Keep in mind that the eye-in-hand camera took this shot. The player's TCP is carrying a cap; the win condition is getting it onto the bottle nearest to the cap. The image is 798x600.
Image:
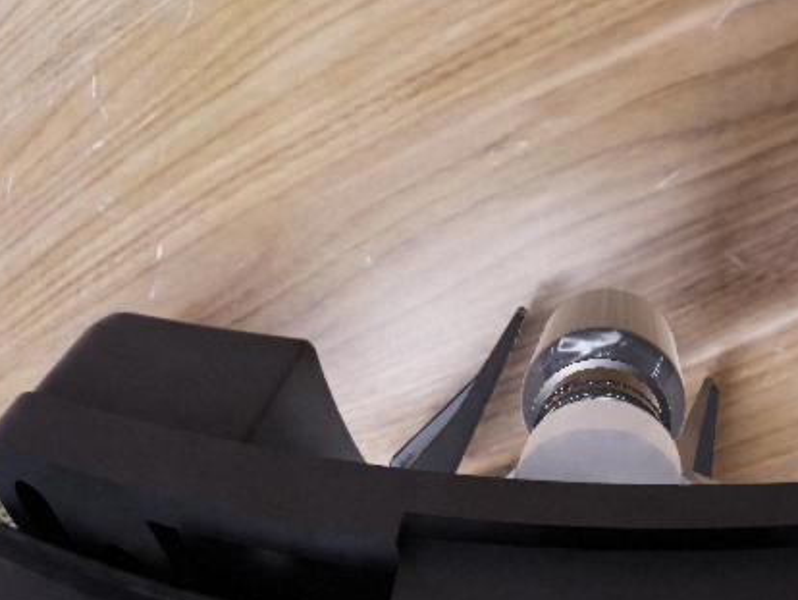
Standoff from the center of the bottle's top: 6.8 mm
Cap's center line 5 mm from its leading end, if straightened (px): (599, 482)
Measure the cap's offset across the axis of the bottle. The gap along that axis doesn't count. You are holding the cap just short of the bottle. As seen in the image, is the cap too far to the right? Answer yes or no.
Yes
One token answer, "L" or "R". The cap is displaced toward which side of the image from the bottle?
R
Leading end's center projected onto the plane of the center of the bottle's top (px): (601, 459)
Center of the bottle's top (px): (598, 452)
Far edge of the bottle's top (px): (594, 509)
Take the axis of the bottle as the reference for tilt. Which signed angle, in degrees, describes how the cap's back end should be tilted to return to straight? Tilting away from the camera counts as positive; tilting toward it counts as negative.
+4.2°
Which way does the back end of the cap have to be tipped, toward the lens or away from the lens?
Away from the lens
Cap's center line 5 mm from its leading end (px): (599, 480)
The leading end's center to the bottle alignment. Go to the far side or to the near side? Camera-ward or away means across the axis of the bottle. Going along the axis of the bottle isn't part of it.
Near side
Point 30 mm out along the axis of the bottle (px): (593, 515)
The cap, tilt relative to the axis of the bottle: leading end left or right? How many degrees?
Right, 0.6°
